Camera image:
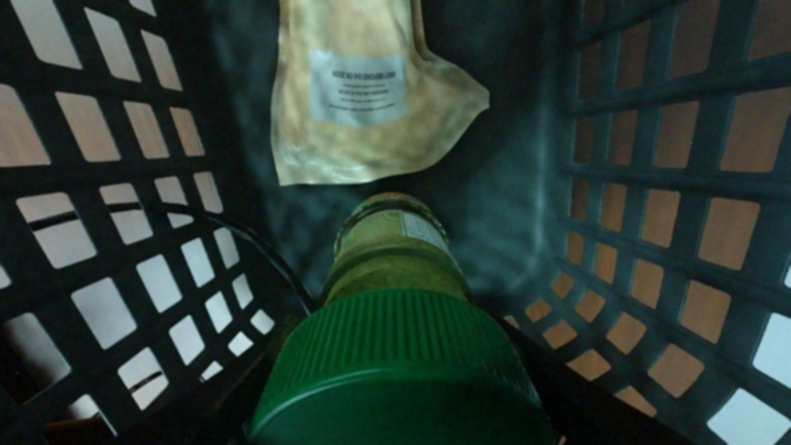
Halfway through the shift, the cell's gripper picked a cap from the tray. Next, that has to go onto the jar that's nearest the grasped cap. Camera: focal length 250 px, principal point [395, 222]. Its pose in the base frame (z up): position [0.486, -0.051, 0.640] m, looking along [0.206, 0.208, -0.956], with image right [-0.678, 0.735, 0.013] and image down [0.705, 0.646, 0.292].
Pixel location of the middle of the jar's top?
[397, 340]
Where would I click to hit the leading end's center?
[397, 381]
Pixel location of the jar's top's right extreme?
[477, 338]
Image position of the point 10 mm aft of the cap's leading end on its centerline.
[399, 421]
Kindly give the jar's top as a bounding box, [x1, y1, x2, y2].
[316, 268, 477, 400]
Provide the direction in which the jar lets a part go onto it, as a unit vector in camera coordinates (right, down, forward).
[-0.01, -0.29, 0.96]
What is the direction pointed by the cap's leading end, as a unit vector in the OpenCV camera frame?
[-0.02, -0.39, 0.92]
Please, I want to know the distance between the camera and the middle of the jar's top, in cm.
10.2 cm
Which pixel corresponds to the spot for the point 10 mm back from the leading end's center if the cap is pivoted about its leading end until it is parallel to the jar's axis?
[398, 418]
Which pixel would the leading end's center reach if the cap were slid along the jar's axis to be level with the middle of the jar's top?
[396, 330]
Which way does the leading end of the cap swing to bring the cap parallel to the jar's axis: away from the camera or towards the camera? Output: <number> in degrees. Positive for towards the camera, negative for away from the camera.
-6
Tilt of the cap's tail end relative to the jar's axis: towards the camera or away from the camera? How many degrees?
away, 6 deg
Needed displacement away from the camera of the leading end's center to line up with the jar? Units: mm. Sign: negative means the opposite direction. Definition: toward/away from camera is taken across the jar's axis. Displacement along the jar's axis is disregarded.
+4.5
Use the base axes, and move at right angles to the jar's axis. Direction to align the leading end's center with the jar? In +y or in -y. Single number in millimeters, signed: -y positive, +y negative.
-3.3
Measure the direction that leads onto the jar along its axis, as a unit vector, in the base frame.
[0.00, 0.00, -1.00]
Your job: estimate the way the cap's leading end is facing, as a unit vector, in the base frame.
[-0.07, -0.08, -0.99]
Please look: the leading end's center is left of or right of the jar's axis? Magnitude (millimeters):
left, 0.3 mm
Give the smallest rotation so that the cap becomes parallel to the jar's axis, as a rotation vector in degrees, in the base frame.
[5, -4, 0]
